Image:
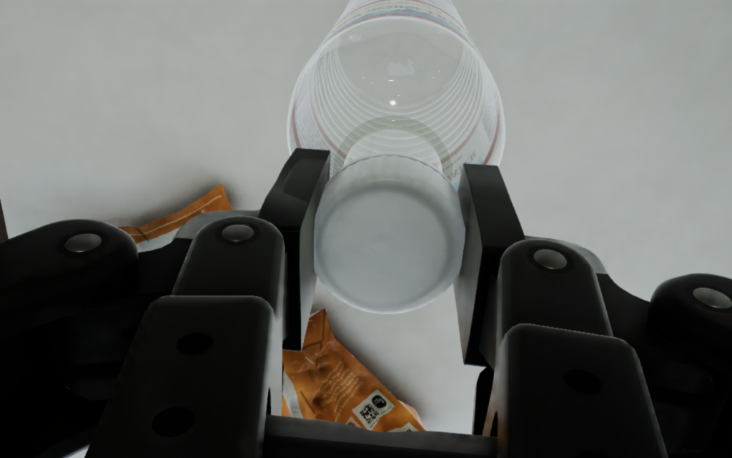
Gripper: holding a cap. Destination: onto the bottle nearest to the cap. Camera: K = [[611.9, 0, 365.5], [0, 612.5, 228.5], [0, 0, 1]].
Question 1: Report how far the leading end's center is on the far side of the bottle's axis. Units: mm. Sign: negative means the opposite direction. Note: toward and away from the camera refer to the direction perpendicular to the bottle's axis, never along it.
-3.1
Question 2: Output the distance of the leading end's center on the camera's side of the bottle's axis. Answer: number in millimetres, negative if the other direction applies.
3.1
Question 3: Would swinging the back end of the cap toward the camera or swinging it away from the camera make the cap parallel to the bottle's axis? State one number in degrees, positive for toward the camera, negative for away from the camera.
-6
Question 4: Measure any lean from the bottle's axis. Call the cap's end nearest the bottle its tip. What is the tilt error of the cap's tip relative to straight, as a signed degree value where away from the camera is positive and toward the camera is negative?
+6°
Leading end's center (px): (388, 220)
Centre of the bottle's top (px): (392, 176)
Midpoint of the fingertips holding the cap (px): (391, 200)
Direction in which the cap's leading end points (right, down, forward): [0.05, -0.36, 0.93]
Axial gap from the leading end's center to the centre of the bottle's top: 30.0 mm
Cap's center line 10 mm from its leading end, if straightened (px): (387, 244)
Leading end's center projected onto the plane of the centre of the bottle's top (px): (392, 164)
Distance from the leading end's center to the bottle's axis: 3.1 mm
